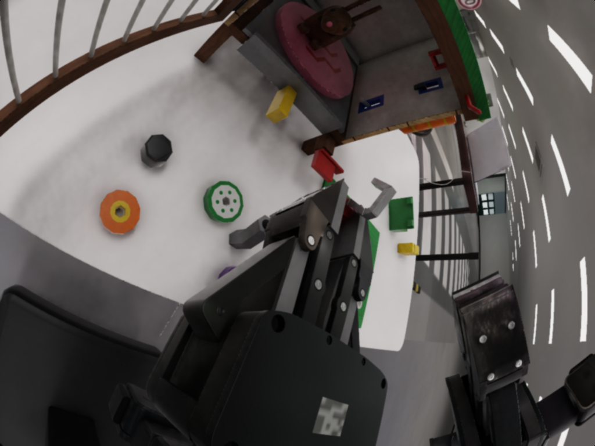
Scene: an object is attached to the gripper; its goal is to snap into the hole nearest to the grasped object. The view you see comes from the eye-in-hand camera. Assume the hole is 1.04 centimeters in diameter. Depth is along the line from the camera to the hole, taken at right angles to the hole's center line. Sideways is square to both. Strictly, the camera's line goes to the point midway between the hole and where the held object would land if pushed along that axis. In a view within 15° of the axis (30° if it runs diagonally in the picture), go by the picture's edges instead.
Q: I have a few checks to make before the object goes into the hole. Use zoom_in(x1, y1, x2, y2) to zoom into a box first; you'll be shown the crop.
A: zoom_in(220, 170, 320, 270)
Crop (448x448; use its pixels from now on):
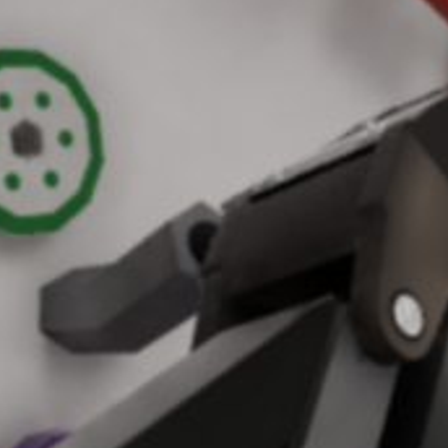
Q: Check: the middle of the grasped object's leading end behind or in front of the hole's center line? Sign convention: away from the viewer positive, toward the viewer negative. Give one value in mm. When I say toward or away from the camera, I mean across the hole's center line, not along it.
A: -9
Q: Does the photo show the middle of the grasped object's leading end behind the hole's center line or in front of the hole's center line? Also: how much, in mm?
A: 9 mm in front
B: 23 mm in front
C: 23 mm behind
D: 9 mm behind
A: A
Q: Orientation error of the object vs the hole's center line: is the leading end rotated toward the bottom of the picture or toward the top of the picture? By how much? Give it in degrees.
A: Hard to tell from this view: somewhere between 25° up and 6° down. A closer look or another angle would help.
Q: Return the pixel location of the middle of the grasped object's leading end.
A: [203, 285]
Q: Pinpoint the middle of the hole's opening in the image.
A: [212, 247]
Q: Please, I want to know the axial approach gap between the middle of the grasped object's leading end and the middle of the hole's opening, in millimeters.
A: 2 mm
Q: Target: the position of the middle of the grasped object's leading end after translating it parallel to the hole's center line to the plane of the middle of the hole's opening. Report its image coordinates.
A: [196, 290]
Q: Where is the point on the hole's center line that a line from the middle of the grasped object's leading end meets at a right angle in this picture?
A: [218, 242]
